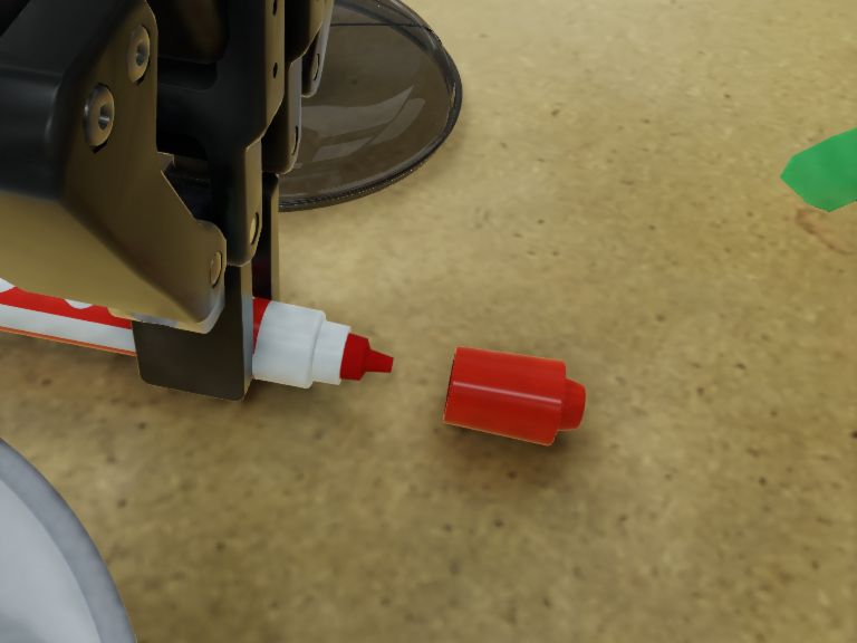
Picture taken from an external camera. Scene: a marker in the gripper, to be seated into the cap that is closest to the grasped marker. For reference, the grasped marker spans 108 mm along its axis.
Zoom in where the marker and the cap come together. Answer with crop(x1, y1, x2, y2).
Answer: crop(230, 250, 500, 520)
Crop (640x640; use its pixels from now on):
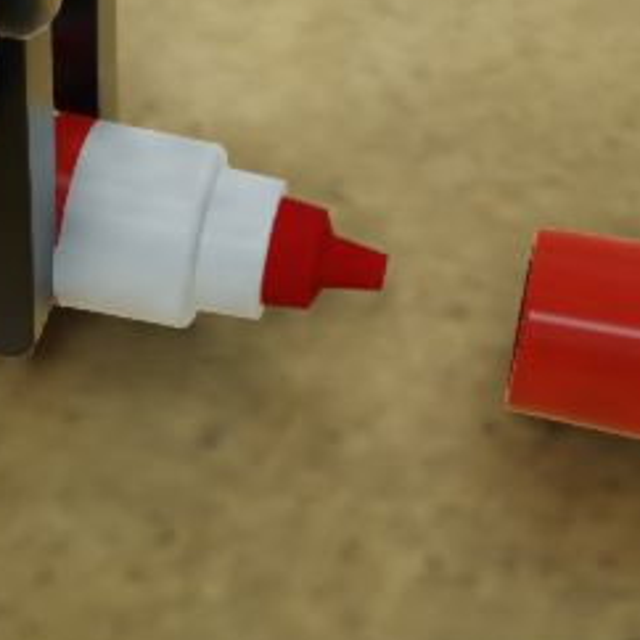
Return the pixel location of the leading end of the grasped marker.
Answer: (384, 272)
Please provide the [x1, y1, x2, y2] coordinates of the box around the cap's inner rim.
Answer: [507, 243, 534, 391]
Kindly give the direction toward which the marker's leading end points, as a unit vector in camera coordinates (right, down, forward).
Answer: [0.98, 0.19, 0.00]
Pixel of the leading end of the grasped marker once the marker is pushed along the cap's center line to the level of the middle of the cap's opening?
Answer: (525, 297)
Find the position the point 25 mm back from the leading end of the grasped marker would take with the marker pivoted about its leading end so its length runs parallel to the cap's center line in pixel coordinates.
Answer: (104, 222)
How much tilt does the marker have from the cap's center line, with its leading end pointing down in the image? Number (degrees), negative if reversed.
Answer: 1
